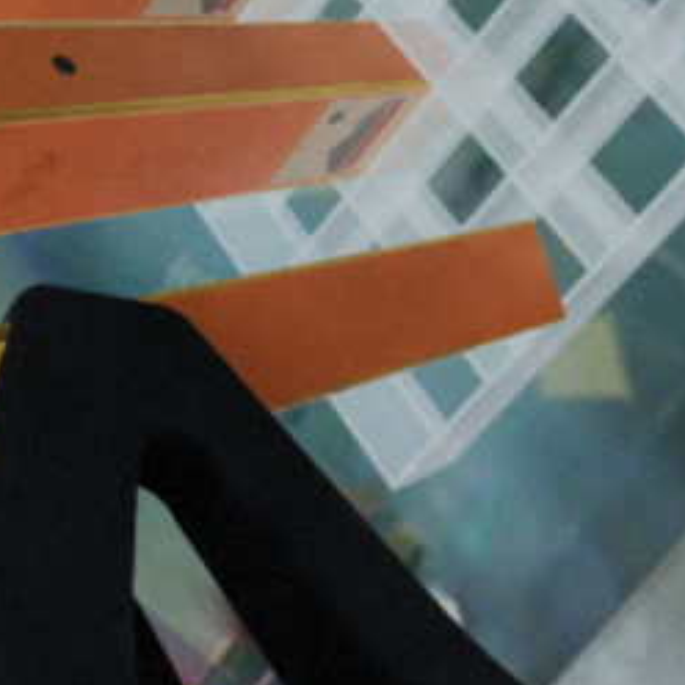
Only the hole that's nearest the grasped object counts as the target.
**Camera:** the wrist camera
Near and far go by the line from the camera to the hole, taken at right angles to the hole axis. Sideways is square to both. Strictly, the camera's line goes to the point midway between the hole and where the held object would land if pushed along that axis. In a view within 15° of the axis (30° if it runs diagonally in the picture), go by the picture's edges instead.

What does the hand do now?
Turn the grasped object 24° anticlockwise, as seen from its back end. Move the grasped object 1 mm toward the top of the picture. Then guide it straight in.

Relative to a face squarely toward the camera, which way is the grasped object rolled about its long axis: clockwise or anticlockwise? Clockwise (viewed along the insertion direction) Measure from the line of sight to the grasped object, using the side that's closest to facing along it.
Anticlockwise

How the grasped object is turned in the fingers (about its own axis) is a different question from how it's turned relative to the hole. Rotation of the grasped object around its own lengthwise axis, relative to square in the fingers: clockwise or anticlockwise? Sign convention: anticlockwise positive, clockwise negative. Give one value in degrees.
-25
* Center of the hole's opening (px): (499,279)
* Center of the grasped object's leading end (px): (489,289)
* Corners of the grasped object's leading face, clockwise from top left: (414,262), (534,216), (569,317), (445,359)
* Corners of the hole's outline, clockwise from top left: (510,181), (587,270), (487,377), (418,287)
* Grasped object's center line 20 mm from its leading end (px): (386,316)
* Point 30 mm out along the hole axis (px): (345,325)
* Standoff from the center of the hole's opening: 2 mm
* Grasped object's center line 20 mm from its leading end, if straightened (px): (389,319)
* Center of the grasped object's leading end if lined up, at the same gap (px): (488,282)
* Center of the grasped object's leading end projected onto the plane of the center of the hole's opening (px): (499,285)
